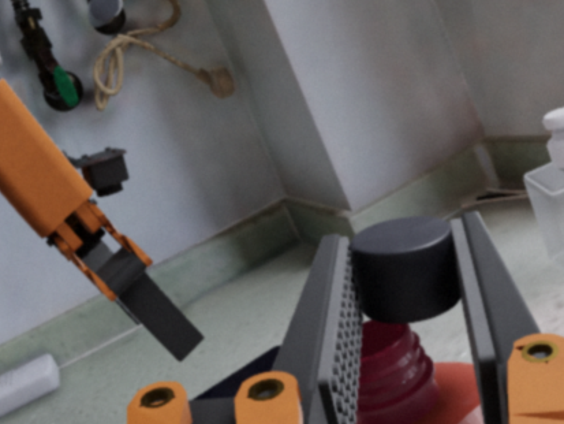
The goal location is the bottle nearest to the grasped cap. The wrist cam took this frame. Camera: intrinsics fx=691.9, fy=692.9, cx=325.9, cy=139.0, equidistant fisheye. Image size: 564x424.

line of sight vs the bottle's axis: 64.2°
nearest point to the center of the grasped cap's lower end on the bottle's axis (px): (362, 329)
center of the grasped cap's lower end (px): (411, 300)
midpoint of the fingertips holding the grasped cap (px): (406, 265)

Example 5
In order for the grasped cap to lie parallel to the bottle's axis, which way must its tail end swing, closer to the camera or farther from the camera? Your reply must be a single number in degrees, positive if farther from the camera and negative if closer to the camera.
1.3

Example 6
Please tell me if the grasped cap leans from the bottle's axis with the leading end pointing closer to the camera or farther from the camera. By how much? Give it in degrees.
farther, 1.3°

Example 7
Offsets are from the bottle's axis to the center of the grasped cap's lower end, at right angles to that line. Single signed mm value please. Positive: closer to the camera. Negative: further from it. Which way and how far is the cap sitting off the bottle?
-4.3

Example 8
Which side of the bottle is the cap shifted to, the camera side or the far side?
The far side, 4.3 mm.

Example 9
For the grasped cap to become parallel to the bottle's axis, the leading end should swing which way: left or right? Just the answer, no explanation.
right

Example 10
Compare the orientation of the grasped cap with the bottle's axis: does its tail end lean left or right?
right
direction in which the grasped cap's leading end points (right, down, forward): [0.19, 0.97, 0.18]
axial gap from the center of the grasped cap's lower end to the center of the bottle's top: 3.1 mm
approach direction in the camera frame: [0.38, 0.91, 0.16]
